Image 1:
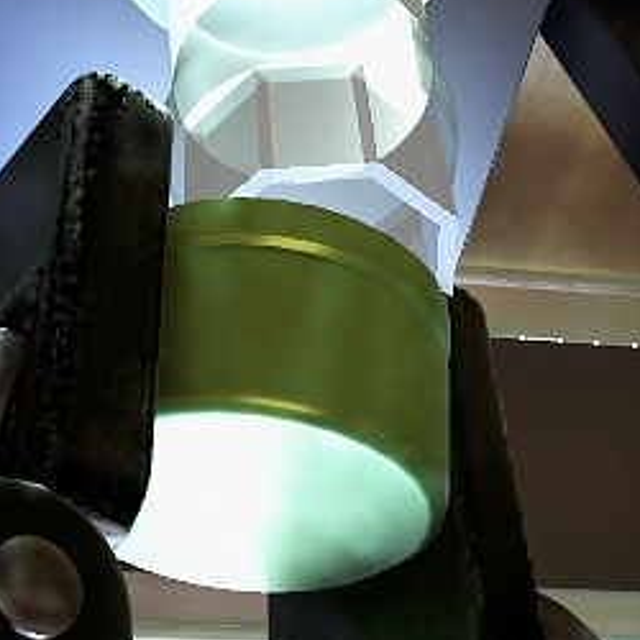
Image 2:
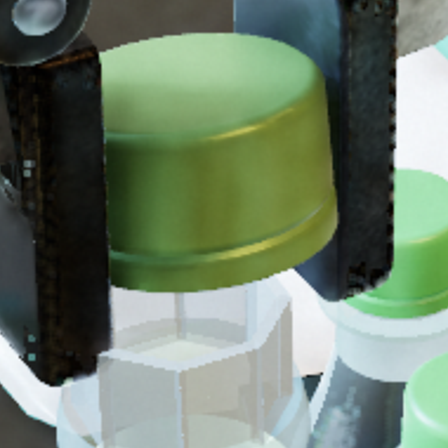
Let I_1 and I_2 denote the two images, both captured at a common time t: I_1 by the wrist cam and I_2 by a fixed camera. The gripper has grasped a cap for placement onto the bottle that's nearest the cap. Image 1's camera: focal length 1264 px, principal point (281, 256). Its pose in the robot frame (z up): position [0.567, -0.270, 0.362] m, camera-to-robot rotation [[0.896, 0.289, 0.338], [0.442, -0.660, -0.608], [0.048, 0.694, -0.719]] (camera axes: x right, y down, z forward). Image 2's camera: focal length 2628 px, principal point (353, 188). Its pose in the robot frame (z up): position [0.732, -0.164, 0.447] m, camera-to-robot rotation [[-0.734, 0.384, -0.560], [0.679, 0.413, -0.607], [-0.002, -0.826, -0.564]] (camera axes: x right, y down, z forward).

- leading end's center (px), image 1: (263, 317)
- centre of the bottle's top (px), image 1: (321, 268)
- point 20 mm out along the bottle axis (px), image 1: (342, 478)
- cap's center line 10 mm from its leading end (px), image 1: (250, 434)
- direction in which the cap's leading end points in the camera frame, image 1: [0.08, -0.78, 0.62]
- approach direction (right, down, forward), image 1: [-0.05, -0.69, 0.72]
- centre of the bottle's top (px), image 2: (177, 301)
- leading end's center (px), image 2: (199, 230)
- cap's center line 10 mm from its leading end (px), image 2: (189, 138)
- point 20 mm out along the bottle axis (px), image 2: (169, 131)
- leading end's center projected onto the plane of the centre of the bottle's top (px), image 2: (201, 275)
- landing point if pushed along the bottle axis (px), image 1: (261, 265)
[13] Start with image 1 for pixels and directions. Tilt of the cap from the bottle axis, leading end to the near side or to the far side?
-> near side
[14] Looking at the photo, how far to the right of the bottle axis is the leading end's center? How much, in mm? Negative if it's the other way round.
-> -4.7
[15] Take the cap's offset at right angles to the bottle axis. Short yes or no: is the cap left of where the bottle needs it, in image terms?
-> Yes
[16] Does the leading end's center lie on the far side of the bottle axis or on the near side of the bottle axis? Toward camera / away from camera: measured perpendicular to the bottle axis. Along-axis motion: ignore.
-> near side
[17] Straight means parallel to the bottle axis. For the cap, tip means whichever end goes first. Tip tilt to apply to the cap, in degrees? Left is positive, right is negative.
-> +7.9°
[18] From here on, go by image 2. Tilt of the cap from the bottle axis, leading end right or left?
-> right
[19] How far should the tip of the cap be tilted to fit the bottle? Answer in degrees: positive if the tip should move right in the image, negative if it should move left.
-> -3.6°
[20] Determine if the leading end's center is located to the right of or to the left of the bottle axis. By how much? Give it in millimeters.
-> right, 2.5 mm
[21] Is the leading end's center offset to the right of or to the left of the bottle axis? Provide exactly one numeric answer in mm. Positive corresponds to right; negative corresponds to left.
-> 2.5
